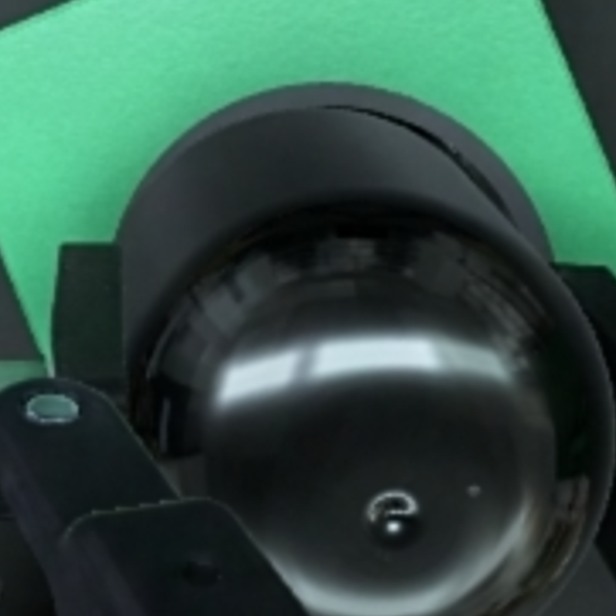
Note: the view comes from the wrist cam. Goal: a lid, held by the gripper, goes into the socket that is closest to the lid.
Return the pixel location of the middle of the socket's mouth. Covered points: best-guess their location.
(327, 305)
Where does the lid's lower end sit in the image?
(305, 304)
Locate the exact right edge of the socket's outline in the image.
(535, 312)
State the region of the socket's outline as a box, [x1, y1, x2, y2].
[129, 107, 534, 502]
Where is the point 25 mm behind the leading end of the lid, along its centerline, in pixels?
(340, 388)
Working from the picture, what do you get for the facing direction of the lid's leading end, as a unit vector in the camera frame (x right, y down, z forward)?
[0.01, -0.21, 0.98]
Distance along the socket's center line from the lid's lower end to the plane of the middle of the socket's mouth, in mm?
Unclear from nearly end-on: about 0 to 10 mm. A side view would help.
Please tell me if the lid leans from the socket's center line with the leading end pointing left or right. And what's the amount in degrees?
8° left
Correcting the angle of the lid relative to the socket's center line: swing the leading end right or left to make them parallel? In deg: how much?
8° right
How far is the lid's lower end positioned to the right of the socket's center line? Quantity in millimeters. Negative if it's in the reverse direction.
-3.1
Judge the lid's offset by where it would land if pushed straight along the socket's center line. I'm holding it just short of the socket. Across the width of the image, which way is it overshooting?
To the left.
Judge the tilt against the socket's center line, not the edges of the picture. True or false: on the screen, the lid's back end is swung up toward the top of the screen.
False
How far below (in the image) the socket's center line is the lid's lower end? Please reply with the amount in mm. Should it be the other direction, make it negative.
-1.3
